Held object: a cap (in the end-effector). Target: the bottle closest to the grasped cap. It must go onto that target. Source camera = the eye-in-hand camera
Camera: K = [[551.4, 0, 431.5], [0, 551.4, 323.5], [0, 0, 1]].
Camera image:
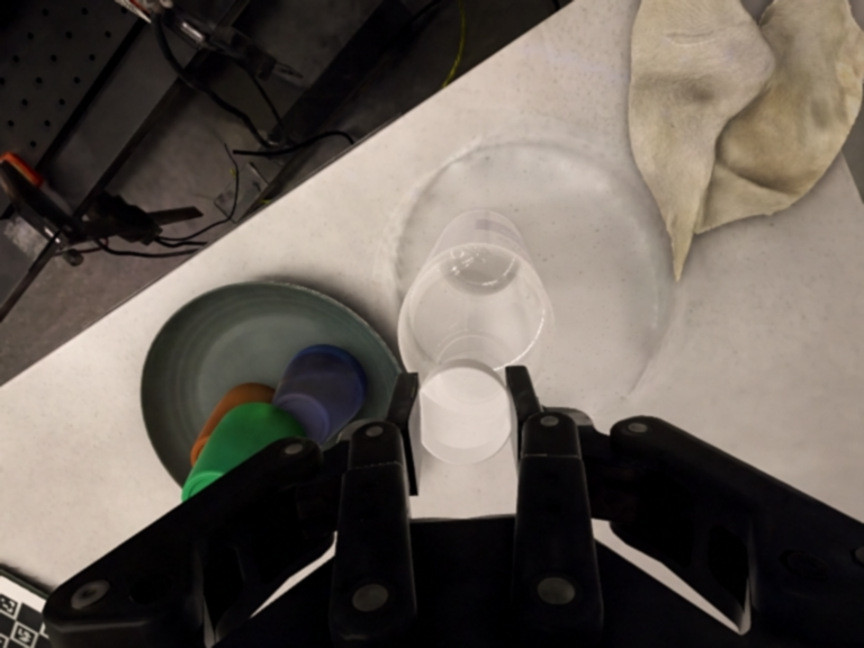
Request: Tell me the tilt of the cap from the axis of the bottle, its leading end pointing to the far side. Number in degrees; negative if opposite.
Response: 13.0
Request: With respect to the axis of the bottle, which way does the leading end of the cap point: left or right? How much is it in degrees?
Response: 1.2 degrees left
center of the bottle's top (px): (473, 373)
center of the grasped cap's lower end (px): (463, 403)
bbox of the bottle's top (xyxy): [429, 330, 518, 413]
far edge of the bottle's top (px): (470, 413)
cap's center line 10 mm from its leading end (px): (463, 410)
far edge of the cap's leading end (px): (460, 448)
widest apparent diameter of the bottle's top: 89 px
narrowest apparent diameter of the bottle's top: 82 px
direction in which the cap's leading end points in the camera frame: [0.06, -0.07, 1.00]
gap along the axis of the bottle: 26.9 mm
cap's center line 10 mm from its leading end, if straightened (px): (462, 417)
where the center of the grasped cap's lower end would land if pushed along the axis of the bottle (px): (466, 372)
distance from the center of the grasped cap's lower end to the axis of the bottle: 2.6 mm
